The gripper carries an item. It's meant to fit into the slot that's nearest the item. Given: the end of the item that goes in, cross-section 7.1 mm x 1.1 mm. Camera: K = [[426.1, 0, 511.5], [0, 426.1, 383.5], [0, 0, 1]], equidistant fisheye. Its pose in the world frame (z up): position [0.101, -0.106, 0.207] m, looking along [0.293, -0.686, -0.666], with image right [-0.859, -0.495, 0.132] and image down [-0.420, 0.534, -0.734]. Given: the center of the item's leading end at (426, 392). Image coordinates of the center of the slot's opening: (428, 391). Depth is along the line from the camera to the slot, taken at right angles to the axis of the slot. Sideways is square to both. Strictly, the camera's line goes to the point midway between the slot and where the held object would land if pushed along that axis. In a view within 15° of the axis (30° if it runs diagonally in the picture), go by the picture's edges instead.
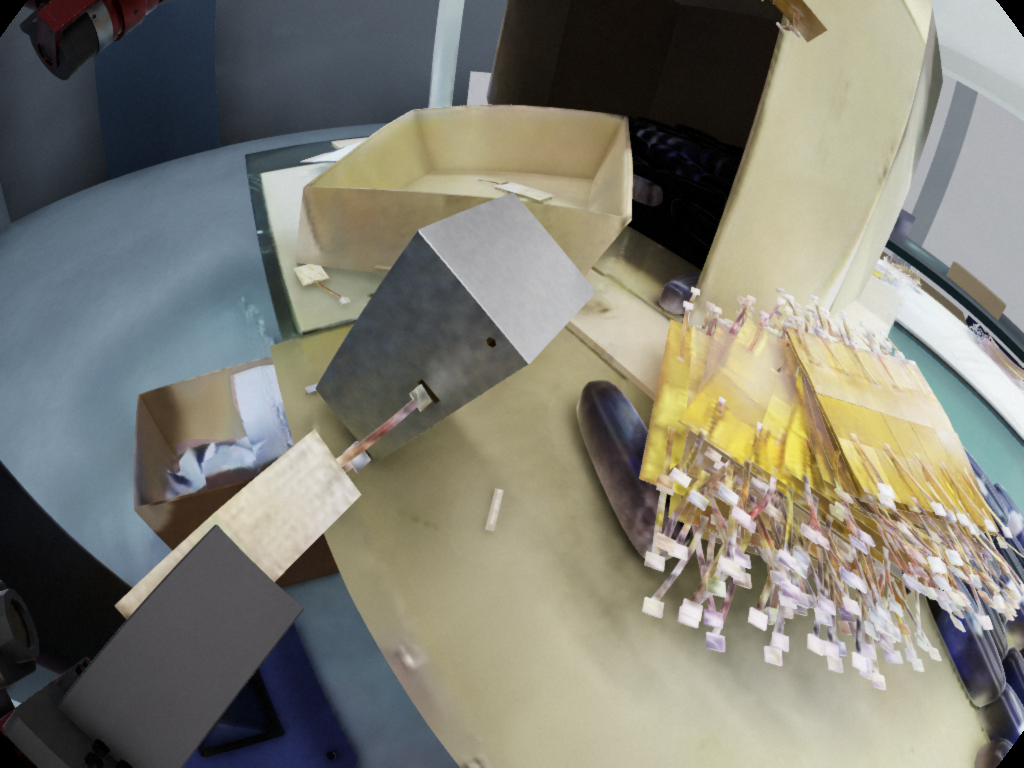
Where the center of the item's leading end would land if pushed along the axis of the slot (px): (428, 391)
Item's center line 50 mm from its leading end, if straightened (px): (319, 489)
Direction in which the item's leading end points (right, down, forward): [0.46, -0.48, 0.75]
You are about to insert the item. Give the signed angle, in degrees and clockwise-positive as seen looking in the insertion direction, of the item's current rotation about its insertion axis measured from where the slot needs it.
+13.5°
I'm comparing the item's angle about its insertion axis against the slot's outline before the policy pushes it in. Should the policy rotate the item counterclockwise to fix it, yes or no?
Yes.
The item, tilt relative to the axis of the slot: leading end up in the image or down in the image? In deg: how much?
Down, 1.2°
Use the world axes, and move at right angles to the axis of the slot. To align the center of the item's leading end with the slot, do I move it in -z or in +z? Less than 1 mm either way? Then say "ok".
ok
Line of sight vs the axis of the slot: 55.4°
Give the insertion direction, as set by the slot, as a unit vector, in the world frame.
[0.00, -1.00, 0.00]
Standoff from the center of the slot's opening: 1.1 mm
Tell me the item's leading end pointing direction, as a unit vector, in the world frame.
[0.03, -1.00, -0.08]
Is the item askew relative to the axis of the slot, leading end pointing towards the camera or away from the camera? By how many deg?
Away, 5.0°
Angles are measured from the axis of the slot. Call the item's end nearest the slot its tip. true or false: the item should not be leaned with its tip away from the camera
true
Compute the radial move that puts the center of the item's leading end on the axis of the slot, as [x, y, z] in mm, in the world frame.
[-0.3, 0.0, 0.0]
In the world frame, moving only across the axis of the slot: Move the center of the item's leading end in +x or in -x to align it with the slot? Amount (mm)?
-x, 0.3 mm
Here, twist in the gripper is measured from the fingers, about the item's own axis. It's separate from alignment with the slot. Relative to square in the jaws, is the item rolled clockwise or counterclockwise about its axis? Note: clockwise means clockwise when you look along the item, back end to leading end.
Clockwise
